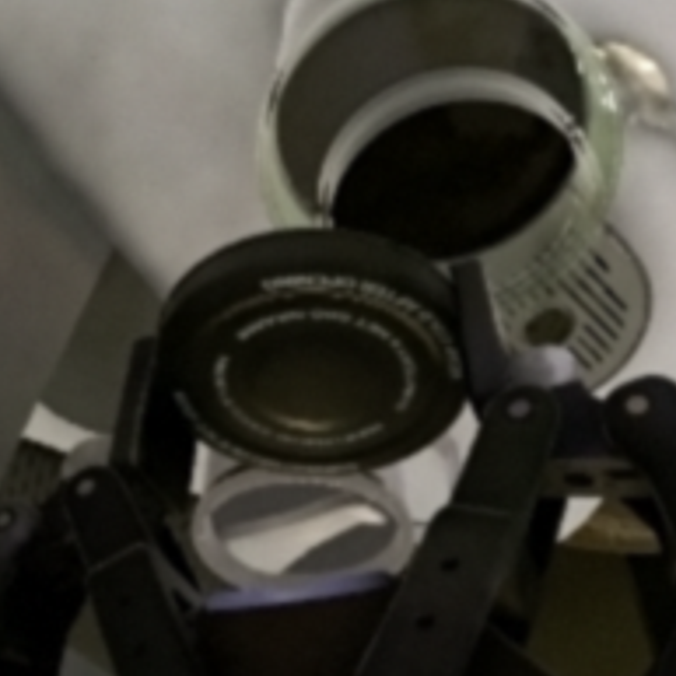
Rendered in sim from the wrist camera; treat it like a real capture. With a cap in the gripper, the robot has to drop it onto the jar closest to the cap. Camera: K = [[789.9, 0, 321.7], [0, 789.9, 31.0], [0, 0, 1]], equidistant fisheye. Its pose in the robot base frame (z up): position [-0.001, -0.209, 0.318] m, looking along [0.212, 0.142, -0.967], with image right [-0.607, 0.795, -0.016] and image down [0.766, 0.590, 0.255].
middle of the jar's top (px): (465, 228)
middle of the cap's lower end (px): (316, 352)
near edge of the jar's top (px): (455, 88)
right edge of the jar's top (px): (607, 207)
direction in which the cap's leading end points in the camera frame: [0.01, -0.36, 0.93]
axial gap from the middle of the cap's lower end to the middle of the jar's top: 5.1 mm
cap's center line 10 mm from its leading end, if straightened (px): (314, 382)
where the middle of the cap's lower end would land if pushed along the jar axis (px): (316, 338)
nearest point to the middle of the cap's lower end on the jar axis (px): (469, 240)

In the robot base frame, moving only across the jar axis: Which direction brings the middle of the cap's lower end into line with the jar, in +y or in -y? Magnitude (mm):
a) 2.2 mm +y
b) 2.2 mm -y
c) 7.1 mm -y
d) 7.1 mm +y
d

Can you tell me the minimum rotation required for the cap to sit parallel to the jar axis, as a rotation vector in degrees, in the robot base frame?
[4, -5, 0]

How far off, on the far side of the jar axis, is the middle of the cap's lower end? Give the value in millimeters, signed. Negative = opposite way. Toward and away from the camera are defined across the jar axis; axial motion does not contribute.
23.9

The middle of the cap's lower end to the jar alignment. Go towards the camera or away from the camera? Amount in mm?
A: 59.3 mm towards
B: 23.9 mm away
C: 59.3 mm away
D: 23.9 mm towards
D

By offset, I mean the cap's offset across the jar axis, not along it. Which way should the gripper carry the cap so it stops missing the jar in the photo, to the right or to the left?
It should carry it to the right.

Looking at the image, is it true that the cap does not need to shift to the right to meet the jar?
No

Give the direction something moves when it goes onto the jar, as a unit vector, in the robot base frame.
[0.00, 0.00, -1.00]

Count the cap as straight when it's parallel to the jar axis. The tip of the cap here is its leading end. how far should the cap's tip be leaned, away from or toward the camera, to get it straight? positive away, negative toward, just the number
+6°

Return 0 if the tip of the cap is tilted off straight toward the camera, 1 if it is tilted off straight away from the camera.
0
